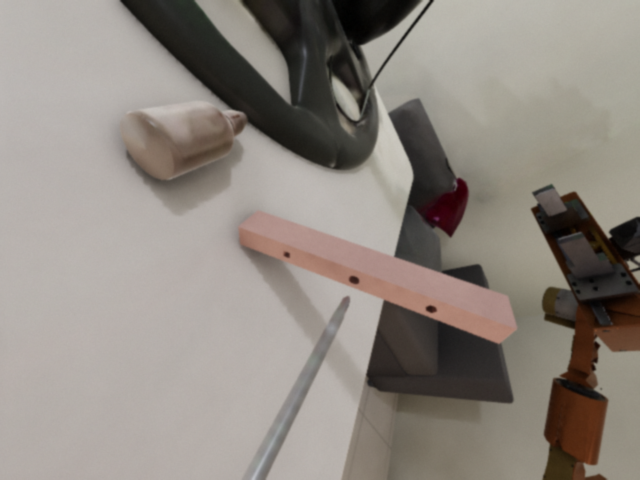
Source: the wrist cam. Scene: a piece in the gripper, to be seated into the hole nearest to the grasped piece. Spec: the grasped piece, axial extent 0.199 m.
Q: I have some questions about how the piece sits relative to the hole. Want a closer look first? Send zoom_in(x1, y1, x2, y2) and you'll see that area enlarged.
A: zoom_in(280, 270, 380, 370)
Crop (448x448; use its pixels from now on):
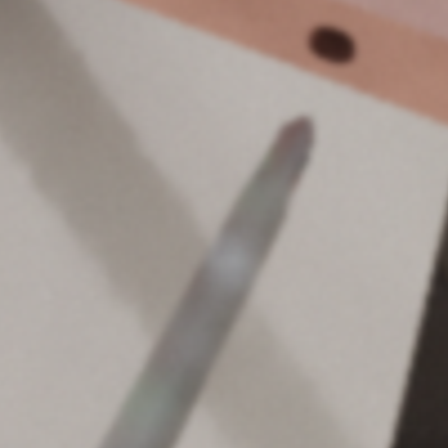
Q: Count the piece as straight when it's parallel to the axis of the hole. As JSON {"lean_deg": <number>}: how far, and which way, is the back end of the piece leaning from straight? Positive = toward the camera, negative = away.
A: {"lean_deg": 9}
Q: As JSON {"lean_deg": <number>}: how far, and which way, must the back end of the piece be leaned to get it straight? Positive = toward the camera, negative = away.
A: {"lean_deg": -9}
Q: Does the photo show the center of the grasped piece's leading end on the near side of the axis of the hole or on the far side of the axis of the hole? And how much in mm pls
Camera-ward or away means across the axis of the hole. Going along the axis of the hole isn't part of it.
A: far side, 3.7 mm
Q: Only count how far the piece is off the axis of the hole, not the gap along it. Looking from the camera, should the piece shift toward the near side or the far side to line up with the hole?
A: Near side
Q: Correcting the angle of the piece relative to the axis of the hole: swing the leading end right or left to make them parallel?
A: left
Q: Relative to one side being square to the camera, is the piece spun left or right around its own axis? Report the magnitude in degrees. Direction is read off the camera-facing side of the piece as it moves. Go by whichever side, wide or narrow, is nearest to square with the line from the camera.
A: Unclear from this view: somewhere between 26° left and 10° right. I'd look again from closer, or from another side.
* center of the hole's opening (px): (331, 45)
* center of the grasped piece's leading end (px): (307, 120)
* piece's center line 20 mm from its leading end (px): (251, 227)
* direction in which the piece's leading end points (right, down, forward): [0.40, -0.39, 0.83]
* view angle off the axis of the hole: 46°
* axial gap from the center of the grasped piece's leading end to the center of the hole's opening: 10.0 mm
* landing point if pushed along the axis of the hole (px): (328, 65)
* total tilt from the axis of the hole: 10°
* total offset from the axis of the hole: 3.8 mm
